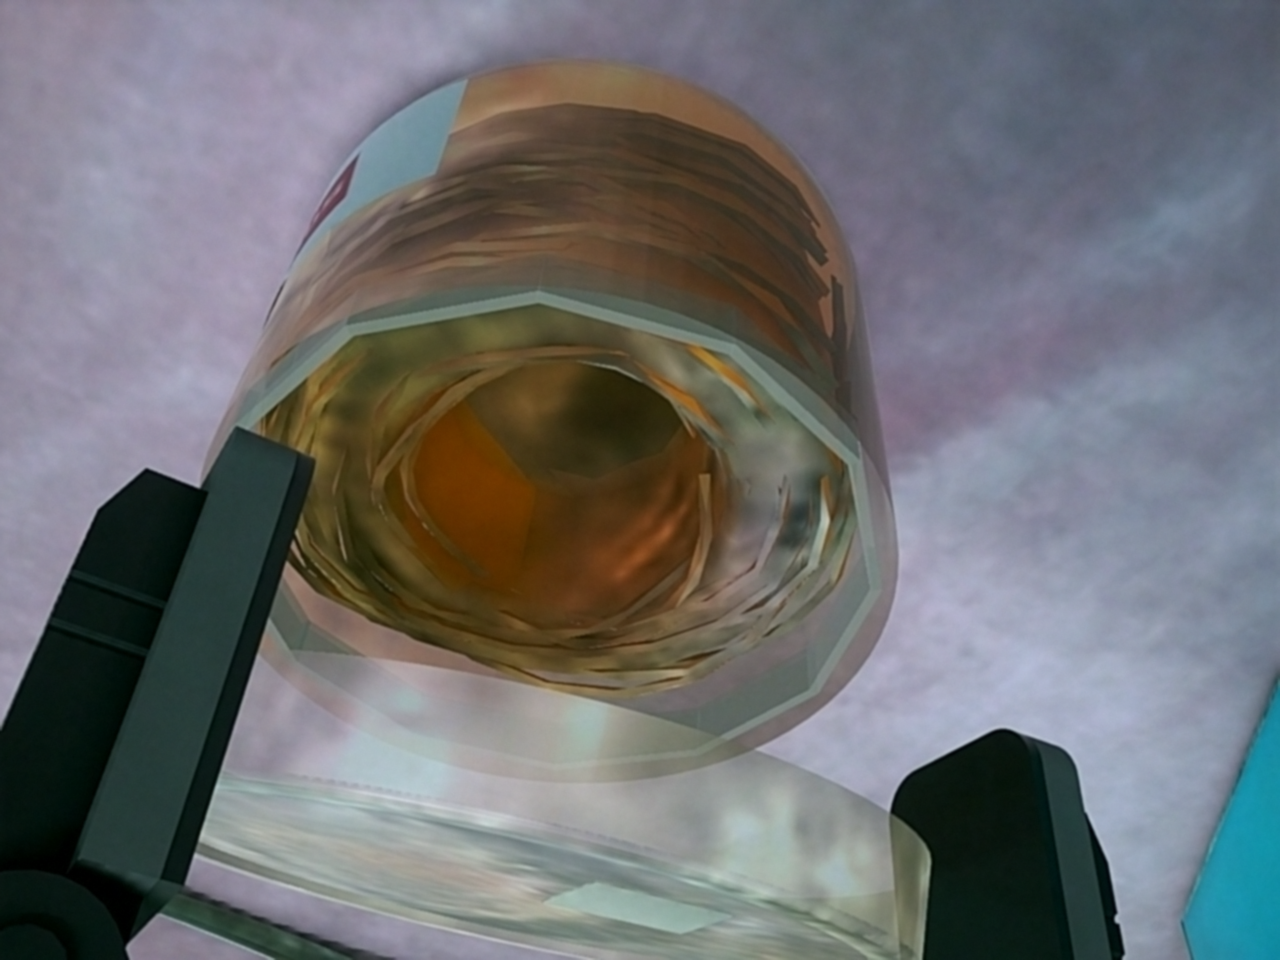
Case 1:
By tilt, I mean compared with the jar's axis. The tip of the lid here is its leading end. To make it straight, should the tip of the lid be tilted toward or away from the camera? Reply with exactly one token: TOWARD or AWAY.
AWAY
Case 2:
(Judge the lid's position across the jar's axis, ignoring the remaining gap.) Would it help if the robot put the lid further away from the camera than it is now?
No
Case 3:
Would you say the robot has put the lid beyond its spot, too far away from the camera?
Yes
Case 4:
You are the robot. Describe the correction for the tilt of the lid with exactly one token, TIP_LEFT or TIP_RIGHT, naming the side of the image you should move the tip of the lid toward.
TIP_LEFT
